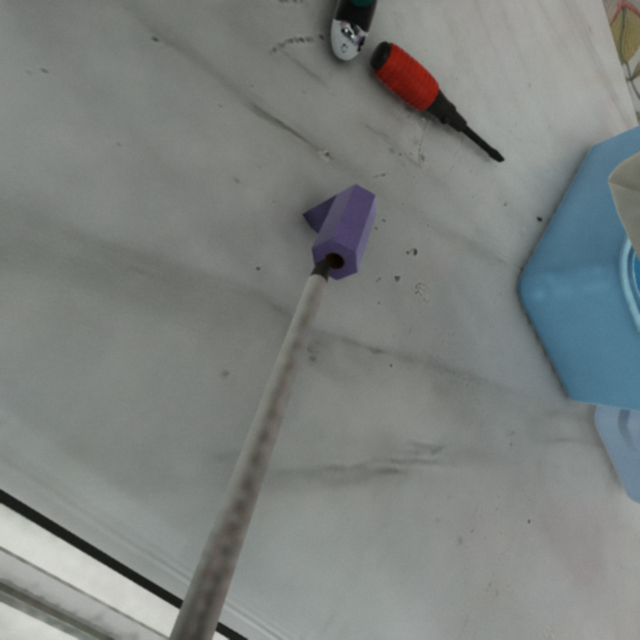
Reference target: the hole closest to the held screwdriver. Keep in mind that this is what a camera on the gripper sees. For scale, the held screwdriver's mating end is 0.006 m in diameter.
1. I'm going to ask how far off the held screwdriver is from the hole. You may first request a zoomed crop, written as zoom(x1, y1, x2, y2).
zoom(280, 210, 380, 310)
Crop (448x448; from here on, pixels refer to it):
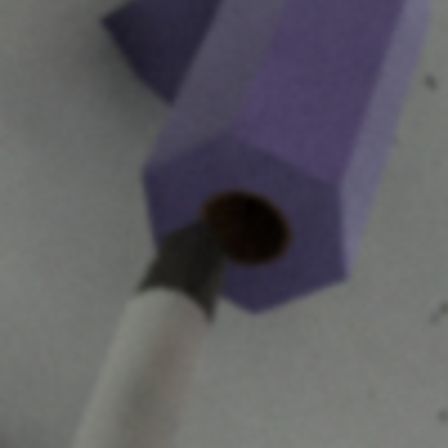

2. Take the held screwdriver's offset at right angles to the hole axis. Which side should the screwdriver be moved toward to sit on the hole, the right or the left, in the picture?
right

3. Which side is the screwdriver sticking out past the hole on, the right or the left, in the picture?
left

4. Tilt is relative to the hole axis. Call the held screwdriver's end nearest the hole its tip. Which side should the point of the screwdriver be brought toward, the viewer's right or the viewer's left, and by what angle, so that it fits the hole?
The viewer's right, 2°

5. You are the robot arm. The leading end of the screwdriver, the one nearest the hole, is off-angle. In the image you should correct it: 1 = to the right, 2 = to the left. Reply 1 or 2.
1

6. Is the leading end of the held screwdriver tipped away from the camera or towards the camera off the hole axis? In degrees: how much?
away, 6°

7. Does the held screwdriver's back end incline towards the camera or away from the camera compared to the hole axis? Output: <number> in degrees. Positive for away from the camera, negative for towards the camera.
-6

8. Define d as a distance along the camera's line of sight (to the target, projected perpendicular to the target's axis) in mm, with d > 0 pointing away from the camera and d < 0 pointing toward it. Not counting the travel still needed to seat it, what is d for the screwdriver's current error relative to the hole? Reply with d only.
-2.8

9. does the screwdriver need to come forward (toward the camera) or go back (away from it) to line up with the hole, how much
back, 2.8 mm
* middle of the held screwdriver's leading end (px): [202, 224]
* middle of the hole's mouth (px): [244, 228]
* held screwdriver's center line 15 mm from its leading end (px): [157, 350]
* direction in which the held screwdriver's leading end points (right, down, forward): [0.21, -0.68, 0.70]
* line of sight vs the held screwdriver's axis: 36°
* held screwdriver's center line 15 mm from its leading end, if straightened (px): [143, 363]
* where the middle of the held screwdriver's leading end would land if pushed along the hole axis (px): [218, 187]
